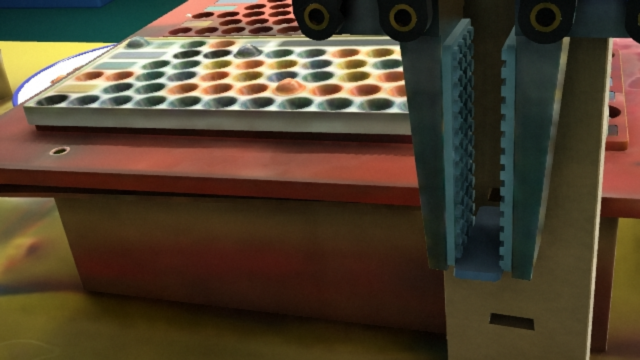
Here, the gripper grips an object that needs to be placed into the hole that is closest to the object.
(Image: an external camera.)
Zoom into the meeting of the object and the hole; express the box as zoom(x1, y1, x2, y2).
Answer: zoom(400, 160, 570, 330)
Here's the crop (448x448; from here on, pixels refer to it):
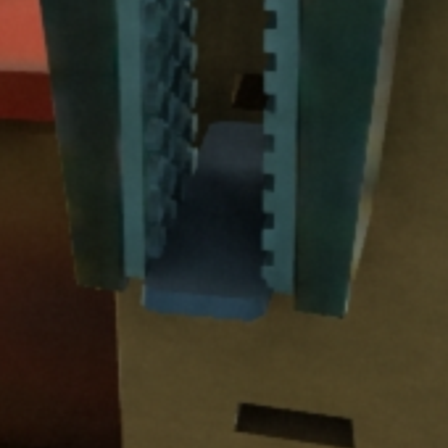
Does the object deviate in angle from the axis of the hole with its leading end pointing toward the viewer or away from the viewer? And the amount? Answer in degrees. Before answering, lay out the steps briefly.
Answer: If it were straight, the object would be seen about 33° from end-on
It's seen about 31° from end-on
Its tail end leans 33 - 31 = 2° toward the viewer, so its leading end points away from the viewer
Answer: 2° away
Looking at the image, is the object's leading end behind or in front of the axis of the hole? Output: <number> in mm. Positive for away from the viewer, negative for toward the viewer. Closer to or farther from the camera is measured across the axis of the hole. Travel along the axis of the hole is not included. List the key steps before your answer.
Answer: Leading end at (263, 130), hole at (297, 96)
Gap along the axis ≈ 4.7 mm
Pushed straight in, it lands at (271, 108)
Its miss has a component of 19.6 px away from the viewer
Scale that way ≈ 7.68 px/mm
Offset = 19.6 / 7.68 = 2.6 mm
Answer: 2.6
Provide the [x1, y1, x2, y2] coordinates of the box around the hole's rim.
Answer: [232, 73, 364, 120]
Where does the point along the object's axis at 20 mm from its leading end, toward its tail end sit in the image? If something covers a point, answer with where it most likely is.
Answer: (228, 227)
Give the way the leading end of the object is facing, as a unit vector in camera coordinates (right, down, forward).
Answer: [0.37, -0.46, 0.81]
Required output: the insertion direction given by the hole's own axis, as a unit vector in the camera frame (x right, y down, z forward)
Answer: [0.36, -0.48, 0.80]
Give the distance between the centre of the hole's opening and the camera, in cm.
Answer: 22.7 cm
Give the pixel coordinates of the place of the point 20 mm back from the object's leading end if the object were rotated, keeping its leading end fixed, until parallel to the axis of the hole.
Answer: (229, 231)
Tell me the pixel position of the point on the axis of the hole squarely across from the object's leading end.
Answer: (290, 118)
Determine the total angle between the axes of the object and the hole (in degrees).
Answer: 2
